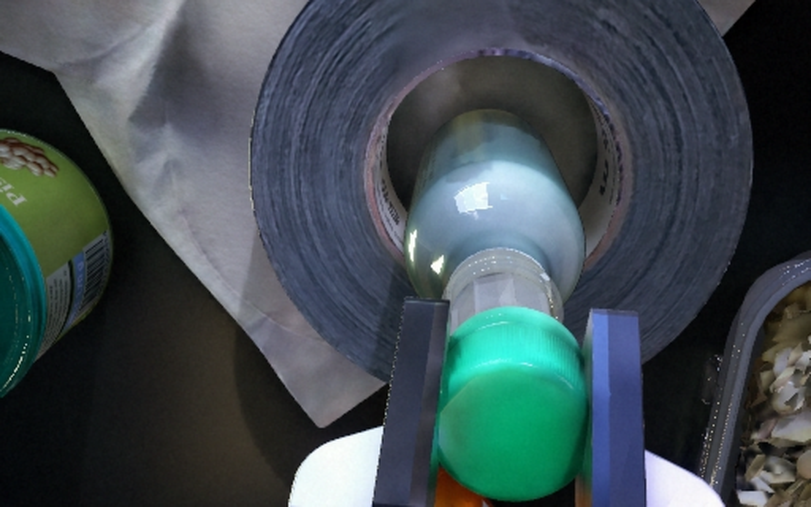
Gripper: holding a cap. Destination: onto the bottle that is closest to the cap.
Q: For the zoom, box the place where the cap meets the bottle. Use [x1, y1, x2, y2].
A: [370, 180, 660, 470]
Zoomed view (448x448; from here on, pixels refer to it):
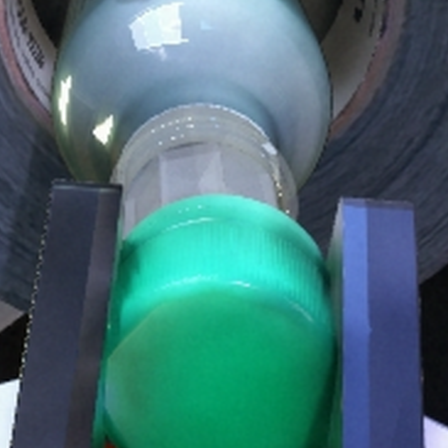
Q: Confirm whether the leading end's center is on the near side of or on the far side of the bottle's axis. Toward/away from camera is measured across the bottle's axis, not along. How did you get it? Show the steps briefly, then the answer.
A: Leading end at [218, 296], bottle at [208, 265]
Gap along the axis ≈ 13.3 mm
Pushed straight on, it lands at [212, 249]
Its miss has a component of 15.5 px to the near side
Scale that way ≈ 7.55 px/mm
Offset = 15.5 / 7.55 = 2.1 mm
Answer: Near side
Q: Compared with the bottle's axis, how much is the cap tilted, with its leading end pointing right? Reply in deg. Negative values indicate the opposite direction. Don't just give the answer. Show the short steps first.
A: Leading end at [218, 296]
20 mm back along its center line: [217, 390]
If it were straight, that would be at [229, 381]
The difference has a component of 12.7 px left
At about 10.1 px/mm, that's 12.7 / 10.1 = 1.3 mm
Its tail end leans asin(1.3 / 20) = 4° that way, so its leading end points right
Answer: +4
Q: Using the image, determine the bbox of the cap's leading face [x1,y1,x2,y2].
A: [106, 193, 332, 393]
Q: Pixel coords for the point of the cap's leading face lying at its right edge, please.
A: [332, 287]
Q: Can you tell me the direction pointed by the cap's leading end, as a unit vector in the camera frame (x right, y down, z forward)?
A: [0.12, -0.35, 0.93]
